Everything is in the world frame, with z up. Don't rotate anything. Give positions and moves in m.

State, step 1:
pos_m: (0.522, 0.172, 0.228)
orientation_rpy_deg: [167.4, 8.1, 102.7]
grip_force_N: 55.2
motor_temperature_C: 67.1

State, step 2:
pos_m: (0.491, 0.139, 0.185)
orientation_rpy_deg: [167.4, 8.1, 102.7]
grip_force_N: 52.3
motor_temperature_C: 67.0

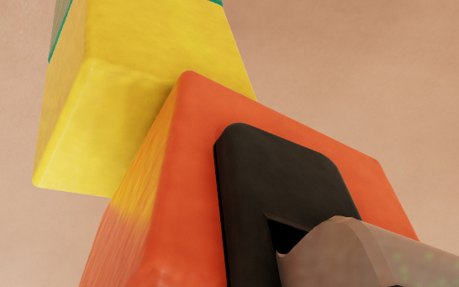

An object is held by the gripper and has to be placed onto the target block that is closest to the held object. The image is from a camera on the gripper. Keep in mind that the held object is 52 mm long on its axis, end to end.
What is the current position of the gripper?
(0.491, 0.139, 0.185)
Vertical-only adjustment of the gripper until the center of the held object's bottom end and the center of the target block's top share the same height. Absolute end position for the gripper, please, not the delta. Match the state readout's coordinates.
(0.491, 0.139, 0.169)
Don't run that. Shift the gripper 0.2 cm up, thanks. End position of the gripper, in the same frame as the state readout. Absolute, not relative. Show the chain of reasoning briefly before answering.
Now at (0.491, 0.139, 0.185)
Move by (0.000, 0.000, 0.002)
x: 0.491 + 0.000 = 0.491
y: 0.139 + 0.000 = 0.139
z: 0.185 + 0.002 = 0.187
So: (0.491, 0.139, 0.187)
